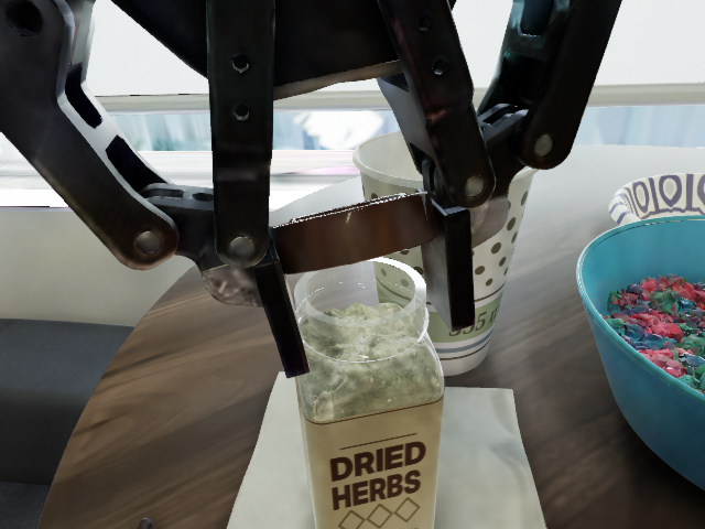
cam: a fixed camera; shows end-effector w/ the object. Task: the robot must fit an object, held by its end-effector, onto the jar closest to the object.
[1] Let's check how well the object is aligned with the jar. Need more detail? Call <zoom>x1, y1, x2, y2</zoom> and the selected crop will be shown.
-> <zoom>180, 160, 420, 400</zoom>
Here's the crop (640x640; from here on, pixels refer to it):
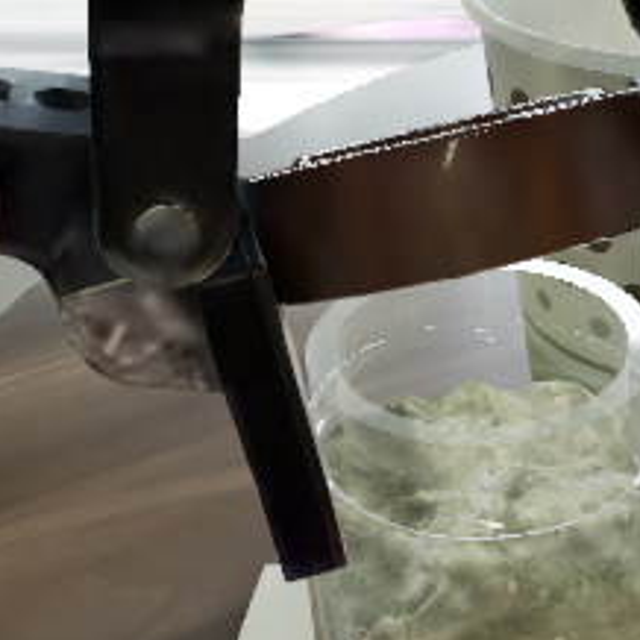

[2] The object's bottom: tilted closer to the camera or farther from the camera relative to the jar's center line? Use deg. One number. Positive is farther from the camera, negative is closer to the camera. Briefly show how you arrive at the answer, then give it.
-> If it were straight, the object would be seen about 62° from end-on
It's seen about 84° from end-on
Its upper end leans 84 - 62 = 22° farther from the camera, so its bottom points closer to the camera
Answer: -22
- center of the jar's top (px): (481, 340)
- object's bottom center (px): (476, 247)
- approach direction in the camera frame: [0.04, 0.87, 0.49]
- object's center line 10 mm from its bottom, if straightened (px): (473, 159)
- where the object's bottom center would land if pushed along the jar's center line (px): (479, 346)
